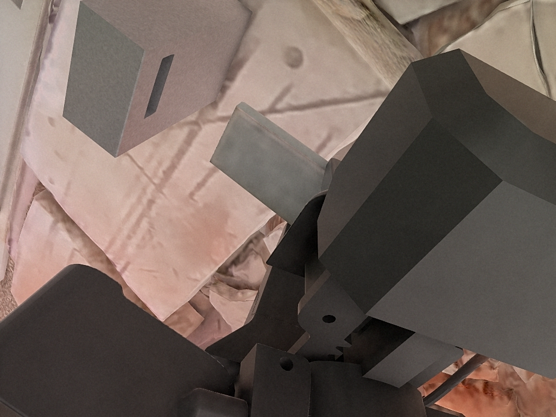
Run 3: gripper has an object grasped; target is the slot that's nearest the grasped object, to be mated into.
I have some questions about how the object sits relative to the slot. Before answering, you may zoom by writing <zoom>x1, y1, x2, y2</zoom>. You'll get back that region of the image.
<zoom>80, 0, 350, 270</zoom>
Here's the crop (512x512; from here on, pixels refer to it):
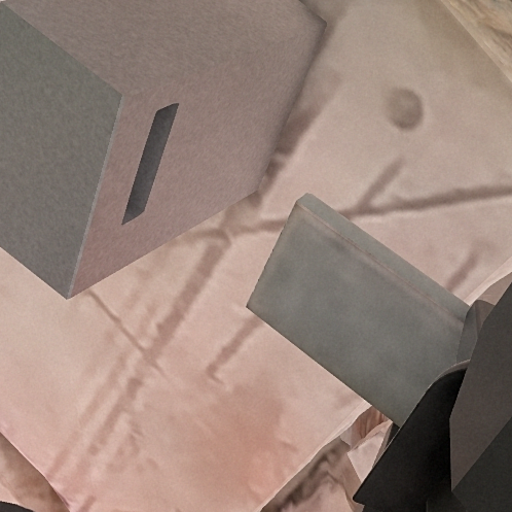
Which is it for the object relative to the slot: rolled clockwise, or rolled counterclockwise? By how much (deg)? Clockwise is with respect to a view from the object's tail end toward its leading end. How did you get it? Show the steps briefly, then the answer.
Across its leading end, its midline runs from (251, 300) to (302, 194)
Matched to the slot, that would run from (253, 299) to (299, 195)
So it's rolled about 3° clockwise
Answer: Clockwise, 3°
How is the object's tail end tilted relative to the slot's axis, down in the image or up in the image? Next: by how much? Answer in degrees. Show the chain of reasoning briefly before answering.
Leading end at (275, 250)
30 mm back along its center line: (384, 330)
If it were straight, that would be at (382, 332)
The difference has a component of 2.8 px up in the image
At about 4.6 px/mm, that's 2.8 / 4.6 = 0.6 mm
Its tail end leans asin(0.6 / 30) = 1° that way, so its leading end points down in the image
Answer: Up, 1°
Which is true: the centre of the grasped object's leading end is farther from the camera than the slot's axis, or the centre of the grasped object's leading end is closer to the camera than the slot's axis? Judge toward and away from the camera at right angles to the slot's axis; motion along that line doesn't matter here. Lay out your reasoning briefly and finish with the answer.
Leading end at (275, 250), slot at (149, 165)
Gap along the axis ≈ 33.5 mm
Pushed straight in, it lands at (158, 160)
Its miss has a component of 4.5 px farther from the camera
Scale that way ≈ 1.94 px/mm
Offset = 4.5 / 1.94 = 2.3 mm
Answer: Farther
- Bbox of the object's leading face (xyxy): [244, 191, 307, 305]
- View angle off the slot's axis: 66°
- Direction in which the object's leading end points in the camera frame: [-0.80, -0.60, 0.08]
